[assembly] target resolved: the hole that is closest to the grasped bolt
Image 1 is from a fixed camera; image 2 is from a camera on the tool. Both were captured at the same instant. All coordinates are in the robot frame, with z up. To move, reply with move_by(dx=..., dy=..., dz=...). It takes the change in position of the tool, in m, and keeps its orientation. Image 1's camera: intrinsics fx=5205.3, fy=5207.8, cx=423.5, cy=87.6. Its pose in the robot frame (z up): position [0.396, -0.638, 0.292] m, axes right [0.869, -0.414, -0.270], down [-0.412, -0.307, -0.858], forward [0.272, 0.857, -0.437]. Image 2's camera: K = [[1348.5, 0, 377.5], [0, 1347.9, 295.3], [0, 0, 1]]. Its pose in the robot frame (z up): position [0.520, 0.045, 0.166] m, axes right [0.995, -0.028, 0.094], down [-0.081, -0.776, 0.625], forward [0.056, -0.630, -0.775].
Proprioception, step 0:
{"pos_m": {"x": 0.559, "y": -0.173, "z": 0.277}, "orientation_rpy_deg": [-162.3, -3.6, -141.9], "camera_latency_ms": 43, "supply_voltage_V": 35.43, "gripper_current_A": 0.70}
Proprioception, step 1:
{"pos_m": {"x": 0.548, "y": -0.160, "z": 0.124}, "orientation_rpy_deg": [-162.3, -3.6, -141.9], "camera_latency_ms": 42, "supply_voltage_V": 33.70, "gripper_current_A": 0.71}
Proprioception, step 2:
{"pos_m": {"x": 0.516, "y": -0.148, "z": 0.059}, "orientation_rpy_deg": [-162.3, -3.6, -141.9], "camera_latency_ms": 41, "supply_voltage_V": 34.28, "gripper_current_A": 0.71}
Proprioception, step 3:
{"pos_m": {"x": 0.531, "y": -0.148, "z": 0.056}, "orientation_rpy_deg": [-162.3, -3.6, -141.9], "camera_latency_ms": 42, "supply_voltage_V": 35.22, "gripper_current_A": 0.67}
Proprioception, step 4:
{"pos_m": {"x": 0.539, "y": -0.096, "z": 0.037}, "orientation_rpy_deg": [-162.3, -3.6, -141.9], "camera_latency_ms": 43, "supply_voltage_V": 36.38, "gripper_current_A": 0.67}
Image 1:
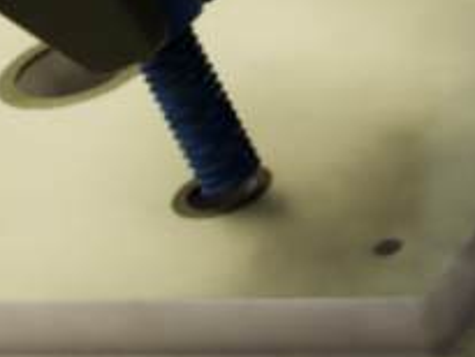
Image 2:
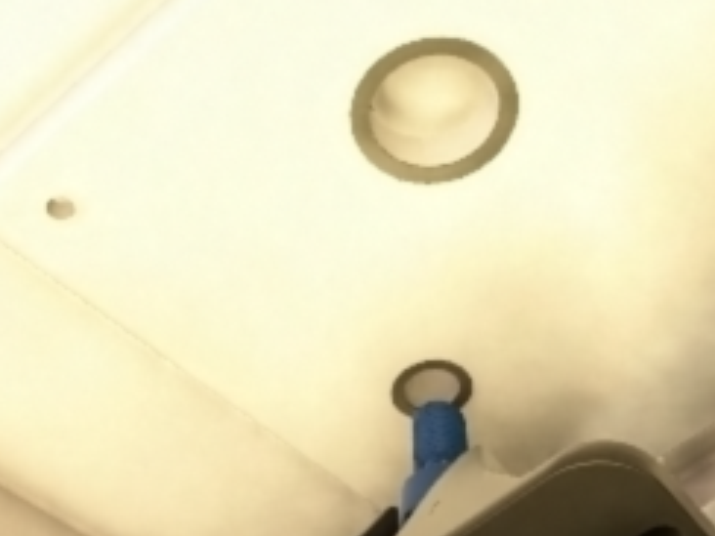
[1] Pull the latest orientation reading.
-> [-162.3, -3.6, -141.9]
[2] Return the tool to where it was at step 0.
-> move_by(dx=0.020, dy=-0.077, dz=0.240)
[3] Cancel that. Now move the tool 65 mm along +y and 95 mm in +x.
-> move_by(dx=0.095, dy=0.065, dz=0.000)
